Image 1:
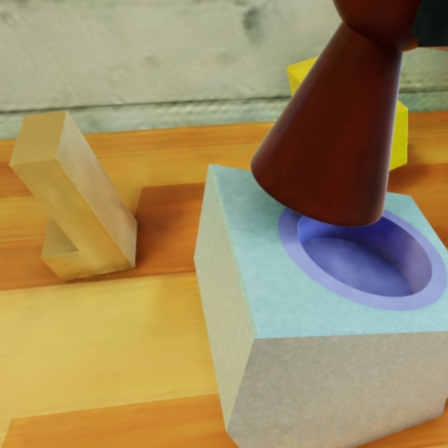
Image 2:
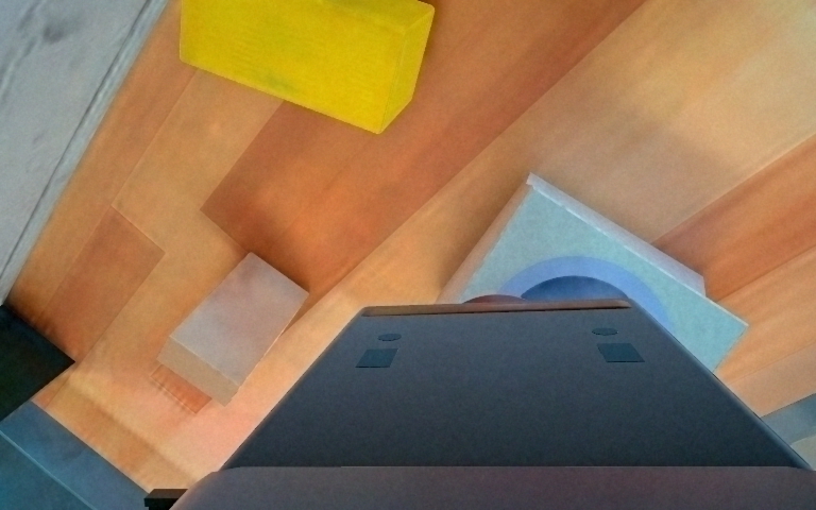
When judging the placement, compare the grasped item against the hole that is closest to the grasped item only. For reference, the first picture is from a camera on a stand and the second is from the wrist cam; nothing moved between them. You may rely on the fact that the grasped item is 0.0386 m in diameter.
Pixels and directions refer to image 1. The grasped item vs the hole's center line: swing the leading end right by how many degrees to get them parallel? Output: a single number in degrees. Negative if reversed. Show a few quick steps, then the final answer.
Leading end at (319,188)
30 mm back along its center line: (356,84)
If it were straight, that would be at (353,84)
The difference has a component of 1.9 px right
At about 4.2 px/mm, that's 1.9 / 4.2 = 0.5 mm
Its rear end leans asin(0.5 / 30) = 1° that way, so its leading end points left
Answer: 1
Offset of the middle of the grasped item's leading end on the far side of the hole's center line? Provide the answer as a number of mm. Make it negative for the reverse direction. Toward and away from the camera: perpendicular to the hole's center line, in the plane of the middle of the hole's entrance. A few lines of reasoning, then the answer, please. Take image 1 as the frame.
Image 1: leading end at (319,188), hole at (368,247)
Image 2: leading end at (498,367), hole at (573,352)
Let g be the gap along the axis, d the offset away from image 1's camera, and s the offset to the right in image 1
s ≈ -18.8 mm
In image 1 it looks 9.5 mm out along the axis: 0.85 g + 0.53 d + 0.04 s = 9.5
In image 2 it looks -3.5 mm out along the axis: 0.28 g - 0.96 d - 0.04 s = -3.5
Solving: g = 7.9 mm, d = 6.7 mm
Answer: 6.7
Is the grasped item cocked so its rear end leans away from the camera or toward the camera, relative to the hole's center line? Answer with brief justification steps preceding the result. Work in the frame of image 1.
Leading end at (319,188)
30 mm back along its center line: (356,84)
If it were straight, that would be at (353,84)
The difference has a component of 1.6 px away from the camera
At about 1.21 px/mm, that's 1.6 / 1.21 = 1.3 mm
Its rear end leans asin(1.3 / 30) = 2° that way, so its leading end points toward the camera
Answer: away
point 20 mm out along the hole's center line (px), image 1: (393,188)
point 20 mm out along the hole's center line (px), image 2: (583,374)
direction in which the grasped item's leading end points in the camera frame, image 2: [0.13, -0.07, 0.99]
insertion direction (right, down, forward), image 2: [0.13, -0.12, 0.98]
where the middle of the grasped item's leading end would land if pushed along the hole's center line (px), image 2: (498,359)
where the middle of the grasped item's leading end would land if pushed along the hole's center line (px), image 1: (312,210)
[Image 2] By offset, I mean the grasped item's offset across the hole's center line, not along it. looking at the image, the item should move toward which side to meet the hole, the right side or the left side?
the right side
